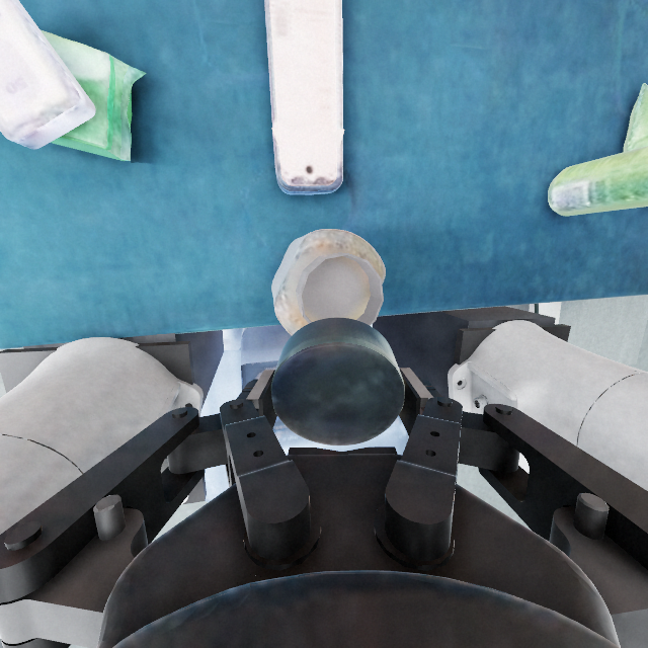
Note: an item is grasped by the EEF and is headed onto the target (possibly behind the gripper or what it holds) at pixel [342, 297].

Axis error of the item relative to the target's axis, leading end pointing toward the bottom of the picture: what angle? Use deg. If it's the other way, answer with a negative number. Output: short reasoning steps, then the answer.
Leading end at (336, 369)
20 mm back along its center line: (337, 393)
If it were straight, that would be at (347, 385)
The difference has a component of 8.3 px toward the bottom of the picture
At about 1.96 px/mm, that's 8.3 / 1.96 = 4.2 mm
Its tail end leans asin(4.2 / 20) = 12° that way, so its leading end points toward the top of the picture
Final answer: -12

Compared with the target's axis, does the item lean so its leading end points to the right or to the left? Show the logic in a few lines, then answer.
Leading end at (336, 369)
20 mm back along its center line: (337, 393)
If it were straight, that would be at (347, 385)
The difference has a component of 8.9 px to the left
At about 2.08 px/mm, that's 8.9 / 2.08 = 4.3 mm
Its tail end leans asin(4.3 / 20) = 12° that way, so its leading end points to the right
Final answer: Right

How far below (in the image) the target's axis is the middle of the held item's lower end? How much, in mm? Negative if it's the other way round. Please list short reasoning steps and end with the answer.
Leading end at (336, 369), target at (342, 297)
Gap along the axis ≈ 36.2 mm
Pushed straight on, it lands at (323, 347)
Its miss has a component of 48.7 px toward the bottom of the picture
Scale that way ≈ 1.52 px/mm
Offset = 48.7 / 1.52 = 32.0 mm
Final answer: 32.0

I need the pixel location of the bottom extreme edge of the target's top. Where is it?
(342, 339)

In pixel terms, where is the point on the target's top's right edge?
(383, 296)

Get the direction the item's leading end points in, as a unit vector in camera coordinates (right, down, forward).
[0.02, -0.45, 0.89]

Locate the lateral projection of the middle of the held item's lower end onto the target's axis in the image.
(361, 308)
